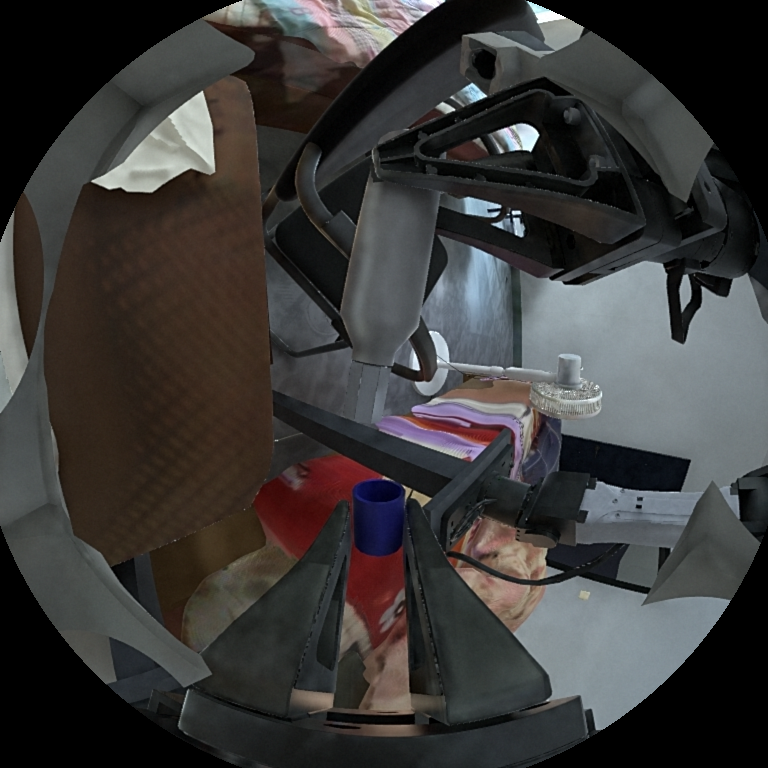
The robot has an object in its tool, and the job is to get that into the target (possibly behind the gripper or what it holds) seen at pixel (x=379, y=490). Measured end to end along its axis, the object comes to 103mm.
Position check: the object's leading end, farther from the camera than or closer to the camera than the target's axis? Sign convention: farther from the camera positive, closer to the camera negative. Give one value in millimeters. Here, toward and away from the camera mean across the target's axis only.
8.4
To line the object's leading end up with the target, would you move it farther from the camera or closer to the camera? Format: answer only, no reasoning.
Closer
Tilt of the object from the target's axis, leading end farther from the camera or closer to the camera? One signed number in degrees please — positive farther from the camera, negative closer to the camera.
2.7
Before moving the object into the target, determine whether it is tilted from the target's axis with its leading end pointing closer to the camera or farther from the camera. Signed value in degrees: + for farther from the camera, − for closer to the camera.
2.7
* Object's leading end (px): (362, 416)
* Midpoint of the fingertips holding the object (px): (381, 187)
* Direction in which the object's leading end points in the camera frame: [-0.18, 0.97, 0.16]
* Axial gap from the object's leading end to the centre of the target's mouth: 23.5 mm
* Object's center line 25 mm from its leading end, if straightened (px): (362, 342)
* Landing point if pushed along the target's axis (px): (362, 479)
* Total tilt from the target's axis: 9.3°
